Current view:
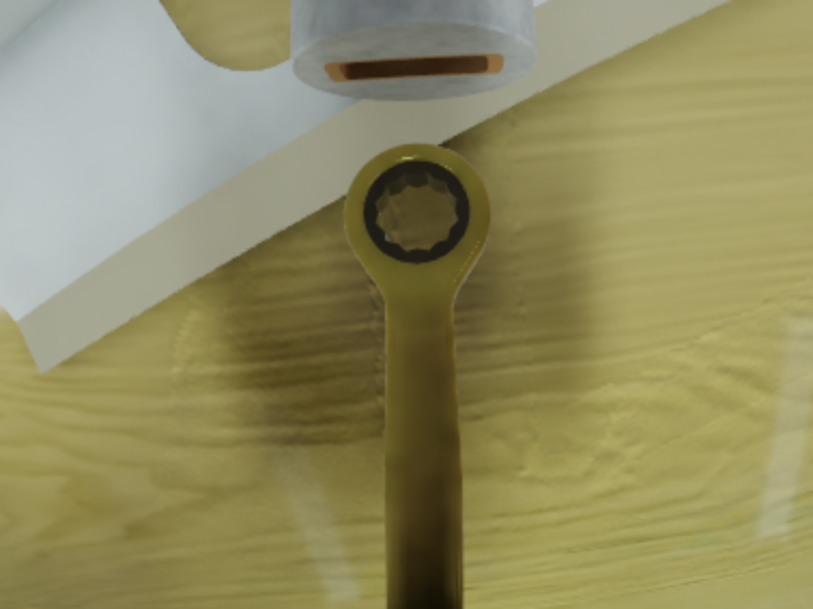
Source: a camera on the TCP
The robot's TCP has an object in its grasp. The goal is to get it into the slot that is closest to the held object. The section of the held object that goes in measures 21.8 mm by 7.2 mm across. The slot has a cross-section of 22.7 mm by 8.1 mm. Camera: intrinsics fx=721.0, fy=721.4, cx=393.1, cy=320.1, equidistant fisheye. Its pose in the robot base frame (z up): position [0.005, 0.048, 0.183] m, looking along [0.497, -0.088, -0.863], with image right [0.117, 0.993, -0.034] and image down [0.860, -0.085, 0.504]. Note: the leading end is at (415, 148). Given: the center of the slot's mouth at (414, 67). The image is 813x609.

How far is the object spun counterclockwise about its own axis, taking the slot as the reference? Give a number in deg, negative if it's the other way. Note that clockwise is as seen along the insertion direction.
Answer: -1

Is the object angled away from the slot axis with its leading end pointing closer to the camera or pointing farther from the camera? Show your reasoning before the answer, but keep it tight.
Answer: If it were straight, the object would be seen about 78° from end-on
It's seen about 70° from end-on
Its back end leans 78 - 70 = 8° closer to the camera, so its leading end points farther from the camera
Answer: farther

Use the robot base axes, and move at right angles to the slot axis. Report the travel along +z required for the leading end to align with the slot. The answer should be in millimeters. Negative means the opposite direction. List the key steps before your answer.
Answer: Move right ≈ 0.3 mm, along [0.07, 1.00, -0.01]
Move farther from the camera ≈ -1.6 mm, along [0.48, -0.05, -0.87]
z: 0.3 × -0.01 + -1.6 × -0.87 = 1.4 mm
Answer: 1.4

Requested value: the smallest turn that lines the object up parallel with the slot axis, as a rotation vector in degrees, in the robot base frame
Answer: [0, 8, 0]

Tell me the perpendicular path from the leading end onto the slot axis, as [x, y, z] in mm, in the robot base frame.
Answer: [-0.8, 0.3, 1.4]

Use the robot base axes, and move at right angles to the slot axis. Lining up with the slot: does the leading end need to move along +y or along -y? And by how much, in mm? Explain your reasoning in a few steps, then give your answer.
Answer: Move right ≈ 0.3 mm, along [0.07, 1.00, -0.01]
Move farther from the camera ≈ -1.6 mm, along [0.48, -0.05, -0.87]
y: 0.3 × 1.0 + -1.6 × -0.05 = 0.4 mm
Answer: 0.4 mm +y
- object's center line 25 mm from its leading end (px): (419, 310)
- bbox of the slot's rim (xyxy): [336, 55, 489, 80]
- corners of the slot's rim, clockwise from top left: (336, 64), (489, 55), (487, 72), (345, 80)
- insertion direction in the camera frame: [-0.03, -1.00, -0.02]
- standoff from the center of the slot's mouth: 12.5 mm
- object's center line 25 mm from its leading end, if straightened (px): (421, 311)
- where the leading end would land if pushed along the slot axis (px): (412, 70)
